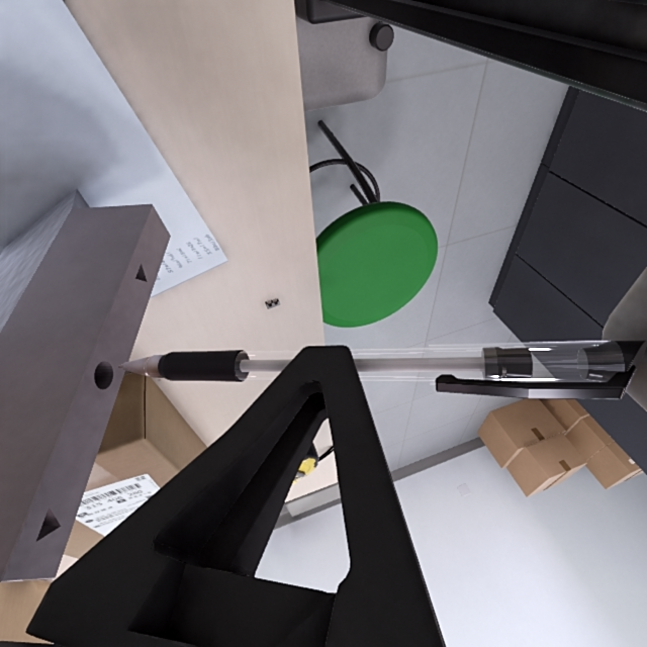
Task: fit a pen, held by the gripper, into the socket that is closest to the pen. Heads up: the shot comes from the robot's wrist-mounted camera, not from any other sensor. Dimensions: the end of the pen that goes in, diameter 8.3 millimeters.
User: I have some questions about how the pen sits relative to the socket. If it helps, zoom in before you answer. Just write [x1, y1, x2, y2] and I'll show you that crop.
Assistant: [30, 240, 230, 440]
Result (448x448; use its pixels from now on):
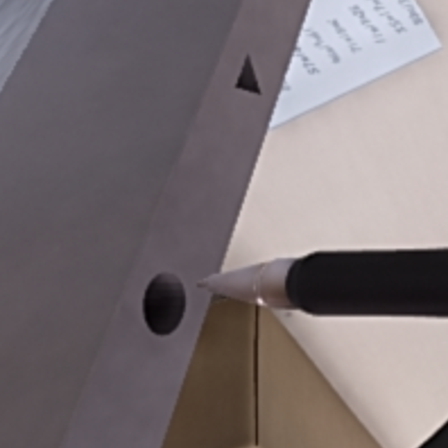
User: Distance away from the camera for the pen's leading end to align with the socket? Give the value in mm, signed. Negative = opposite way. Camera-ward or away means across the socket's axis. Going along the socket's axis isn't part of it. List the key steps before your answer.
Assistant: Leading end at (198, 284), socket at (165, 303)
Gap along the axis ≈ 10.9 mm
Pushed straight in, it lands at (137, 285)
Its miss has a component of 28.3 px closer to the camera
Scale that way ≈ 3.98 px/mm
Offset = 28.3 / 3.98 = 7.1 mm
Answer: +7.1
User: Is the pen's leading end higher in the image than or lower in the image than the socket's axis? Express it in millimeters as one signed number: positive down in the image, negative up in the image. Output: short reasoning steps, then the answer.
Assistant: Leading end at (198, 284), socket at (165, 303)
Gap along the axis ≈ 10.9 mm
Pushed straight in, it lands at (137, 285)
Its miss has a component of 18.9 px up in the image
Scale that way ≈ 5.79 px/mm
Offset = 18.9 / 5.79 = 3.3 mm
Answer: -3.3
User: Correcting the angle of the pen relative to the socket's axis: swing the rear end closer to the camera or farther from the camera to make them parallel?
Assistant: farther
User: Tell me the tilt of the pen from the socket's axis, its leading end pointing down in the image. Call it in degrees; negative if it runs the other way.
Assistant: -1
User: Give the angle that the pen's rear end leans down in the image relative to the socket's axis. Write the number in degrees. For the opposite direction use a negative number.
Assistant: +1
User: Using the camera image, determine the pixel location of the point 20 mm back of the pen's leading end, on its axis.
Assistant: (294, 283)
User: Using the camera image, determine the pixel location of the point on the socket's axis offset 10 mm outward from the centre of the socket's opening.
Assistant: (218, 302)
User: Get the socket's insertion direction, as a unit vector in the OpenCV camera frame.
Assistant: [-1.00, 0.03, 0.08]
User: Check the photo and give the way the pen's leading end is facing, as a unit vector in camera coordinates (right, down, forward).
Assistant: [-0.95, 0.04, 0.31]
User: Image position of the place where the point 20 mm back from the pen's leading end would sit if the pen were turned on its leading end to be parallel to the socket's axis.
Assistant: (312, 281)
